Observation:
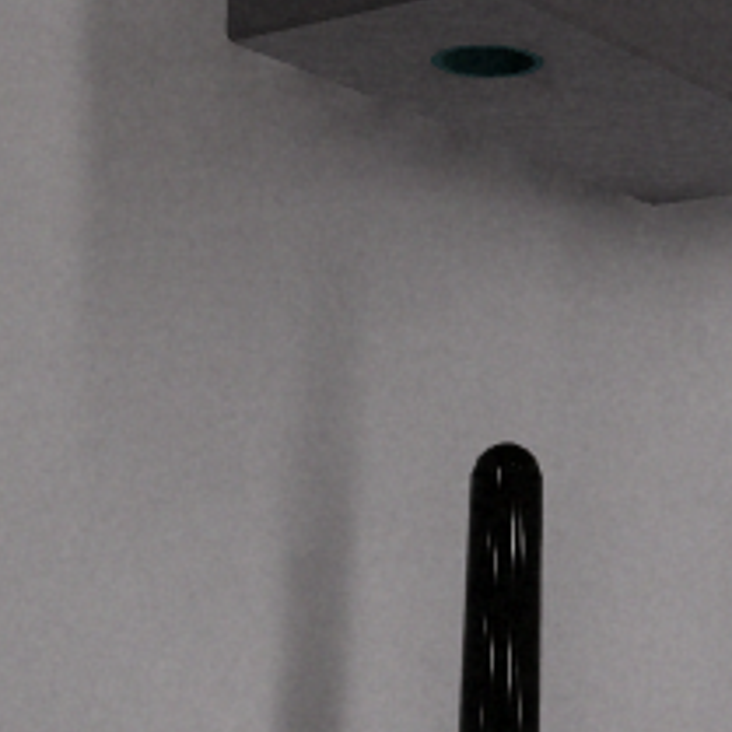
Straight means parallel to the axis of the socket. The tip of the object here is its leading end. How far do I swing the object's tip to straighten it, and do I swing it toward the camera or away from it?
6°, toward the camera

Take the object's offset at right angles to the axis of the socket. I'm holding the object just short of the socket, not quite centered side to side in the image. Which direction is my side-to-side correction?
Leftward.

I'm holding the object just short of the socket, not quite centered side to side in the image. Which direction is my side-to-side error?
Rightward.

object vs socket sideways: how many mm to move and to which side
2.4 mm, left

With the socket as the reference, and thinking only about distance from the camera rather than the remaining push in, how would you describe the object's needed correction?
Closer to the camera
